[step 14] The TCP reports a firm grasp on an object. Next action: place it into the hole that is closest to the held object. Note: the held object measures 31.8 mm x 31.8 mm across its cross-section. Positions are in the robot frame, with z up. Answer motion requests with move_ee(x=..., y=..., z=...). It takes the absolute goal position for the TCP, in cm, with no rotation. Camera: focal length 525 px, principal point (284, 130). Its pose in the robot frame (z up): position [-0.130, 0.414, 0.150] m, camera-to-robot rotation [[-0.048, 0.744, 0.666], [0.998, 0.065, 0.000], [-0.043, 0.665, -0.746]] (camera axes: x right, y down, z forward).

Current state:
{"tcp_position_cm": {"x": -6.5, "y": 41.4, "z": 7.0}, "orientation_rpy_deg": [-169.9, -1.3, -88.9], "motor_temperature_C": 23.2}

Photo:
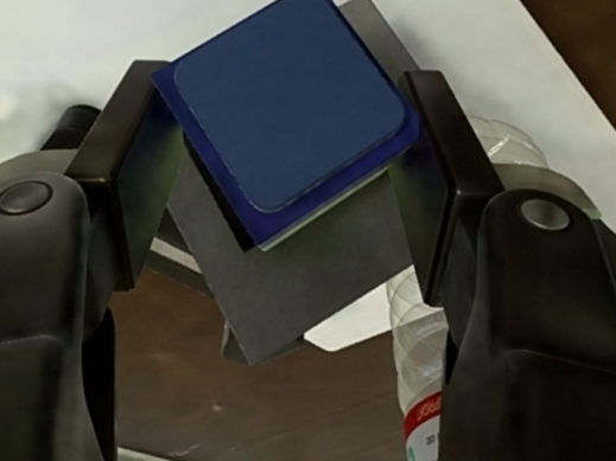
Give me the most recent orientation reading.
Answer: [-169.9, -1.3, -88.9]
